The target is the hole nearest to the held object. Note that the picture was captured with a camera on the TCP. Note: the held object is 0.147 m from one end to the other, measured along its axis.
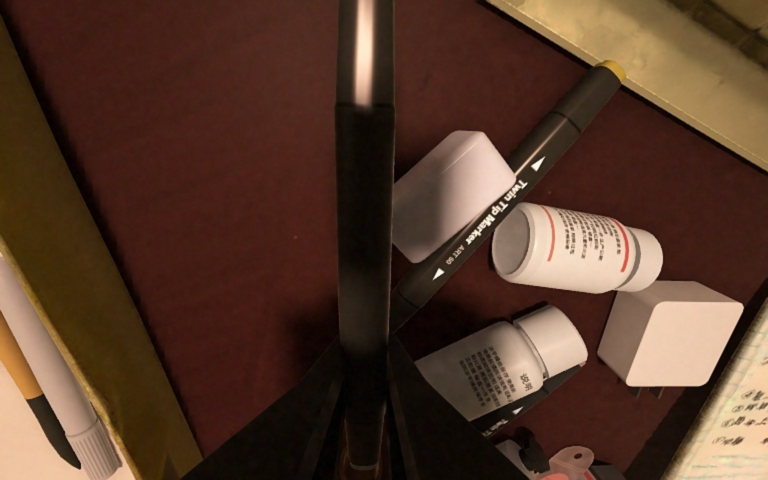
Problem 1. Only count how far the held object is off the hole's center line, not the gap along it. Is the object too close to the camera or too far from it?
Too close
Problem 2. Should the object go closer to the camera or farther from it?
Farther
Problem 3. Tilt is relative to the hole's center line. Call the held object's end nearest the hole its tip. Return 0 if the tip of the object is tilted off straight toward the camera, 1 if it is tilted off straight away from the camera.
1
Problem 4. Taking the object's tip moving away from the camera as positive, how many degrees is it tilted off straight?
2°
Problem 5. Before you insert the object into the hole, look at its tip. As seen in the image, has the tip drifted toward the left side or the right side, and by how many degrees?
The right side, 5 degrees
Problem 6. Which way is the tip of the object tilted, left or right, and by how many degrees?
Right, 5 degrees
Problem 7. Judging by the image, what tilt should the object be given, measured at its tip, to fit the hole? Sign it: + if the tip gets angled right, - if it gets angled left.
-5°
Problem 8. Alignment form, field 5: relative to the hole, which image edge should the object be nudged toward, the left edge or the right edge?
Left edge
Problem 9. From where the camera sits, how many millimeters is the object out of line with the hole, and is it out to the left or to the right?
0.8 mm, to the right
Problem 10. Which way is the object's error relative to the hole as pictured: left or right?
Right
